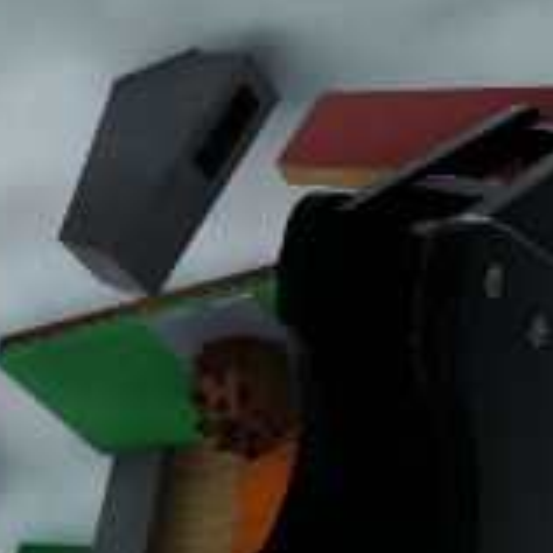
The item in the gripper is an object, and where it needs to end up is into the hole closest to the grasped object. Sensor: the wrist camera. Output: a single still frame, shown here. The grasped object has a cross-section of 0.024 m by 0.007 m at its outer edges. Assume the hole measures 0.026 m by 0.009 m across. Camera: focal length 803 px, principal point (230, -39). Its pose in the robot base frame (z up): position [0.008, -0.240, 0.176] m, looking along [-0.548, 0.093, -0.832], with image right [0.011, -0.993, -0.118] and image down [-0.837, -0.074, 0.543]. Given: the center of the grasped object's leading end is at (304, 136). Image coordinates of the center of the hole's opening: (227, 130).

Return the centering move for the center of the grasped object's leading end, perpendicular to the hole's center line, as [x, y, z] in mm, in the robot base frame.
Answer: [-0.1, 0.1, 0.2]
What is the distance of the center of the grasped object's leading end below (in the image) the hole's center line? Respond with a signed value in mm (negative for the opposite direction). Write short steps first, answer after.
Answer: Leading end at (304, 136), hole at (227, 130)
Gap along the axis ≈ 25.6 mm
Pushed straight in, it lands at (227, 129)
Its miss has a component of 1.0 px up in the image
Scale that way ≈ 4.02 px/mm
Offset = 1.0 / 4.02 = 0.2 mm
Final answer: -0.2
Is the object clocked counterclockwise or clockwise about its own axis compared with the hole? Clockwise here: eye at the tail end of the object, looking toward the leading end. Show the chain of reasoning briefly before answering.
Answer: Across its leading end, its midline runs from (297, 125) to (310, 148)
Matched to the hole, that would run from (296, 126) to (311, 146)
So it's rolled about 6° clockwise
Final answer: clockwise
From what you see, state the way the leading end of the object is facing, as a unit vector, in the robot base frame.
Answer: [-0.50, 0.76, -0.42]
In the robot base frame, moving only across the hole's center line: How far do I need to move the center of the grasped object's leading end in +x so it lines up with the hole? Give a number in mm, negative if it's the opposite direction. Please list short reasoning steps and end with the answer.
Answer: Move down in the image ≈ 0.2 mm, along [-0.70, 0.00, 0.71]
Move away from the camera ≈ -0.1 mm, along [-0.53, -0.66, -0.53]
x: 0.2 × -0.7 + -0.1 × -0.53 = -0.1 mm
Final answer: -0.1
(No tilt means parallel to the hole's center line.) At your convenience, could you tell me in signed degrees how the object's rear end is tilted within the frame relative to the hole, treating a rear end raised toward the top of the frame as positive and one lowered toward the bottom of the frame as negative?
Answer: +3°
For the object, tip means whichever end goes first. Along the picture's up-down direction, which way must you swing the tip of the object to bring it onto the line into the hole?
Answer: Upward
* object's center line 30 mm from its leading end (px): (417, 139)
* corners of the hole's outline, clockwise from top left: (243, 80), (261, 104), (210, 183), (190, 159)
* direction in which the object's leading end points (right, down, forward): [-0.71, 0.14, 0.69]
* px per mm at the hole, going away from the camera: 2.8
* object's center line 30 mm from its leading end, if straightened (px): (415, 147)
